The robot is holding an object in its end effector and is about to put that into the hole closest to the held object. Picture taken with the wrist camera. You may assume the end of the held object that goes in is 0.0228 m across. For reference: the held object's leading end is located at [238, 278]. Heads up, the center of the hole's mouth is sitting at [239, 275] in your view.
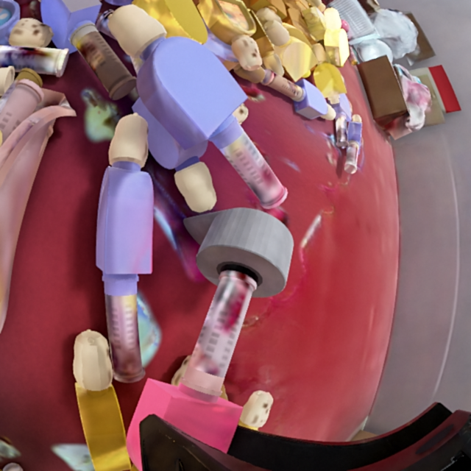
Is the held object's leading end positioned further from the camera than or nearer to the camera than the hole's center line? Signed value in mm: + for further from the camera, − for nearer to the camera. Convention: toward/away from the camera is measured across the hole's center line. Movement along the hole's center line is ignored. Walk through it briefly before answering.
Leading end at [238, 278], hole at [239, 275]
Gap along the axis ≈ 2.1 mm
Pushed straight in, it lands at [239, 275]
Its miss has a component of 0.2 px further from the camera
Scale that way ≈ 0.77 px/mm
Offset = 0.2 / 0.77 = 0.3 mm
Answer: 0.3

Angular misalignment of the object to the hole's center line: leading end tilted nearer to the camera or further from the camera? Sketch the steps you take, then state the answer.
If it were straight, the object would be seen about 63° from end-on
It's seen about 69° from end-on
Its rear end leans 69 - 63 = 6° further from the camera, so its leading end points nearer to the camera
Answer: nearer

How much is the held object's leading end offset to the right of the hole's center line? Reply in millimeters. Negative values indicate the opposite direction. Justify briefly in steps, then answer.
Leading end at [238, 278], hole at [239, 275]
Gap along the axis ≈ 2.1 mm
Pushed straight in, it lands at [239, 275]
Its miss has a component of 0.5 px to the right
Scale that way ≈ 1.64 px/mm
Offset = 0.5 / 1.64 = 0.3 mm
Answer: 0.3
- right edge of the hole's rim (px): [258, 281]
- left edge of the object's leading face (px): [220, 272]
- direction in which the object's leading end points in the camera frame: [0.30, -0.81, 0.51]
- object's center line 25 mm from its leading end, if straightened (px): [225, 316]
